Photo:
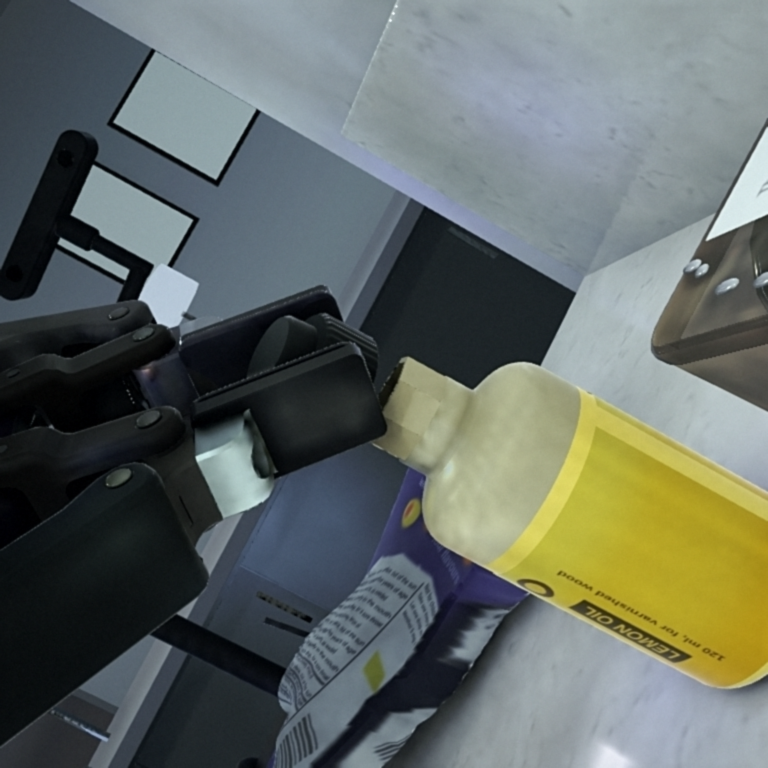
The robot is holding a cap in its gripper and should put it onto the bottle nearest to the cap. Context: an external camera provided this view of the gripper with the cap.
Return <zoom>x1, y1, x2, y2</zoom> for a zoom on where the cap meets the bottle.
<zoom>230, 320, 450, 540</zoom>
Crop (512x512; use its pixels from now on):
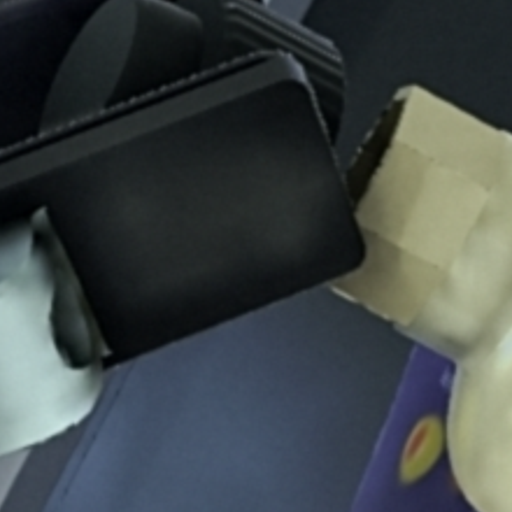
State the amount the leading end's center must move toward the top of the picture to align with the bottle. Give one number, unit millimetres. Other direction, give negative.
3
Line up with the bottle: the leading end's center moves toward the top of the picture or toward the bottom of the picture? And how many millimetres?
3 mm up
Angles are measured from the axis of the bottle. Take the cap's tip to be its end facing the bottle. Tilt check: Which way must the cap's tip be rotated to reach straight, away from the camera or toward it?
The tip must be rotated 18° toward the camera.
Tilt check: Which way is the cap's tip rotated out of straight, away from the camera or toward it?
The tip is rotated 18° away from the camera.
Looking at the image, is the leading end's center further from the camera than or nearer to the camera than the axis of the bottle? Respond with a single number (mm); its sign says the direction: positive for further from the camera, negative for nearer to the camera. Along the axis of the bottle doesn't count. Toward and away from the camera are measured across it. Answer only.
4
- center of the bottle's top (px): (356, 180)
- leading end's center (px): (266, 165)
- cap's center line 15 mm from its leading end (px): (136, 100)
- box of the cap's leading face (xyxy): [190, 40, 348, 294]
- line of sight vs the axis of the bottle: 83 degrees
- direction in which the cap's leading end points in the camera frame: [0.81, 0.41, 0.42]
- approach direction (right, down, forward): [0.87, 0.47, 0.12]
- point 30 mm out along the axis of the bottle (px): (81, 31)
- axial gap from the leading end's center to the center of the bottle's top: 8 mm
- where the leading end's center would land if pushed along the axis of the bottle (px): (338, 204)
